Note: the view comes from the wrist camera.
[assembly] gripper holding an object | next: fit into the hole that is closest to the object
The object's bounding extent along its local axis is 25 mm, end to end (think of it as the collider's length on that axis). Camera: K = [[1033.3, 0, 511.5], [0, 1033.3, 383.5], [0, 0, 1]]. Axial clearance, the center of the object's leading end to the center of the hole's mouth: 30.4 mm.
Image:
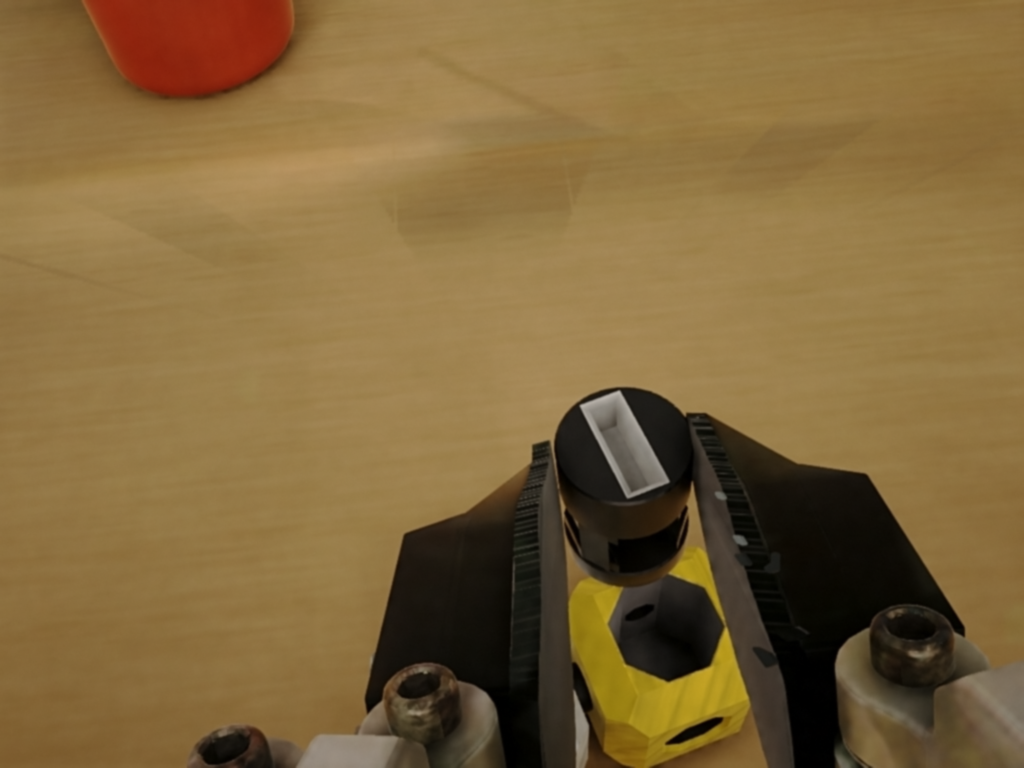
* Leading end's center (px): (626, 537)
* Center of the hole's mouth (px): (666, 624)
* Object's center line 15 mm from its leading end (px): (624, 484)
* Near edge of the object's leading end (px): (618, 591)
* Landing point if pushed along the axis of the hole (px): (619, 621)
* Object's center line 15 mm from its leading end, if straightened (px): (631, 484)
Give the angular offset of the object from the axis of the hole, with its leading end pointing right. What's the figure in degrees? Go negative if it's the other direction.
3
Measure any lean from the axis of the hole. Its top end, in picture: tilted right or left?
left
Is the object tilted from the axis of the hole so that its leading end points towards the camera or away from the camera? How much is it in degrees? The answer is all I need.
1° away
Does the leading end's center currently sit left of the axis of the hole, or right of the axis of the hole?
Left
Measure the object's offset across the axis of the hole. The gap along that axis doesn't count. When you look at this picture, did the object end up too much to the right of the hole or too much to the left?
left
